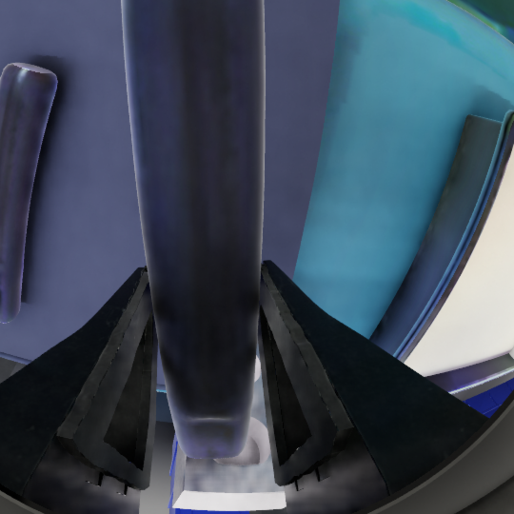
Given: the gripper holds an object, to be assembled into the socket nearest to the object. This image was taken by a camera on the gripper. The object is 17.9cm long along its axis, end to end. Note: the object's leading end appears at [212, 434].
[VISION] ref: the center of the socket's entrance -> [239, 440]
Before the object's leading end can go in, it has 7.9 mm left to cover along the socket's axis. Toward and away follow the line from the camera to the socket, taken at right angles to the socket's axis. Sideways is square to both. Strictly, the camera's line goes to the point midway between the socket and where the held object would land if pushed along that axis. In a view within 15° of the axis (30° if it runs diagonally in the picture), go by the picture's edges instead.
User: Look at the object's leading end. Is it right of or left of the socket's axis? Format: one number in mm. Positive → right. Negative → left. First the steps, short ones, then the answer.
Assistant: Leading end at [212, 434], socket at [239, 440]
Gap along the axis ≈ 7.9 mm
Pushed straight in, it lands at [209, 441]
Its miss has a component of 25.4 px left
Scale that way ≈ 1.97 px/mm
Offset = 25.4 / 1.97 = 12.9 mm
Answer: -12.9
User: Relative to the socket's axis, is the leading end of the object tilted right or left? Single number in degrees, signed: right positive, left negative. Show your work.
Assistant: Leading end at [212, 434]
50 mm back along its center line: [209, 378]
If it were straight, that would be at [240, 380]
The difference has a component of 26.8 px left
At about 2.67 px/mm, that's 26.8 / 2.67 = 10.0 mm
Its rear end leans asin(10.0 / 50) = 12° that way, so its leading end points right
Answer: 12
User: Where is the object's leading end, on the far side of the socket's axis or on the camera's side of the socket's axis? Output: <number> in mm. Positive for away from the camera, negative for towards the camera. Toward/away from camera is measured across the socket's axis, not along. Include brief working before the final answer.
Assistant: Leading end at [212, 434], socket at [239, 440]
Gap along the axis ≈ 7.9 mm
Pushed straight in, it lands at [209, 441]
Its miss has a component of 13.3 px towards the camera
Scale that way ≈ 1.67 px/mm
Offset = 13.3 / 1.67 = 8.0 mm
Answer: -8.0
